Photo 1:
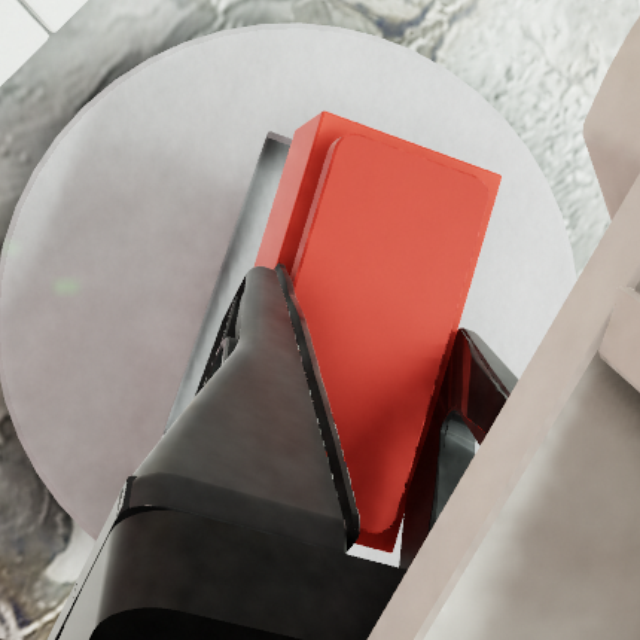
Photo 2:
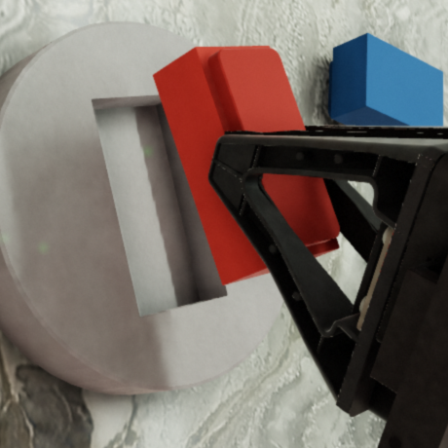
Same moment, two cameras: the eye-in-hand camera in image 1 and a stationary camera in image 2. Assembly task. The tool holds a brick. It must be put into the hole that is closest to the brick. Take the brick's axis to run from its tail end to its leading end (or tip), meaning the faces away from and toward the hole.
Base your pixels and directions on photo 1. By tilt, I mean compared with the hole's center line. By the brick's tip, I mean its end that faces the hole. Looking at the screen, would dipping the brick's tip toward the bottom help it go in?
No
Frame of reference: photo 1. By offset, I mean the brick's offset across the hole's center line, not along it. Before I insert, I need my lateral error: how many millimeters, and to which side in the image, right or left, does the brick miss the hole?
1.6 mm, right
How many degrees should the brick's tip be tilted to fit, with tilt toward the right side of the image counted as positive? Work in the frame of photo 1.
6°
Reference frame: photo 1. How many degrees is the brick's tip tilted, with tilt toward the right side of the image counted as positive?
-6°
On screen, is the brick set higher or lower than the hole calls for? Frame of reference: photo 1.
higher
